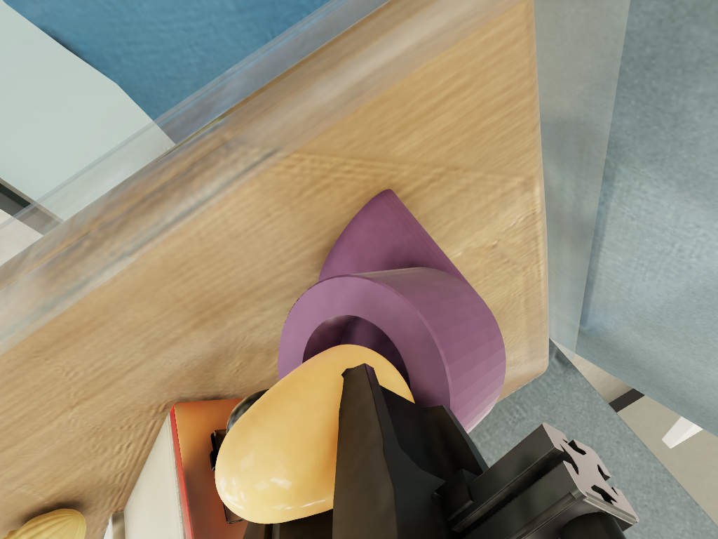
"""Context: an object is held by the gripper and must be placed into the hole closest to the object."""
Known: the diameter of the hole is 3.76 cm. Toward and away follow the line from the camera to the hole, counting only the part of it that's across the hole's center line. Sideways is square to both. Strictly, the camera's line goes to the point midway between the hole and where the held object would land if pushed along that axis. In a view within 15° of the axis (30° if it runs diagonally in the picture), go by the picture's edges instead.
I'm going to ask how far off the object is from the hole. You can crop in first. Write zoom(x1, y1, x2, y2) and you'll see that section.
zoom(140, 159, 520, 539)
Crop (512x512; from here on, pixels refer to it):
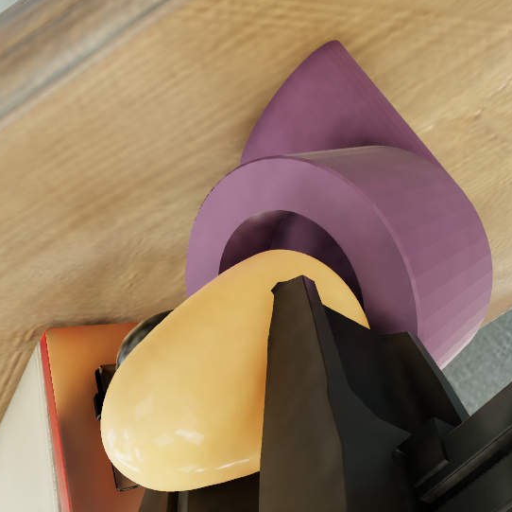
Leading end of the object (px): x=293, y=339
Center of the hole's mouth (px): x=284, y=300
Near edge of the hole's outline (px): x=351, y=264
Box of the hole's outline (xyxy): [218, 209, 364, 391]
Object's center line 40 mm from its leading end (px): x=144, y=427
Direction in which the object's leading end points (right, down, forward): [0.52, -0.02, 0.85]
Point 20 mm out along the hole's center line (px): x=216, y=331
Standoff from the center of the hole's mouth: 1.8 mm
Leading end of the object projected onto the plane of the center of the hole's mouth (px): x=298, y=337
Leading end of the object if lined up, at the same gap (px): x=279, y=302
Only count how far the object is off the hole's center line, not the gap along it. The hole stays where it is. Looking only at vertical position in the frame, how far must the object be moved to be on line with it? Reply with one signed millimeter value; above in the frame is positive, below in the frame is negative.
+7.7 mm
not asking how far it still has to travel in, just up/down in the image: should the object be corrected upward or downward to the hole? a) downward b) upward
b
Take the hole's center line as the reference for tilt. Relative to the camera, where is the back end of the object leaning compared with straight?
Toward the camera
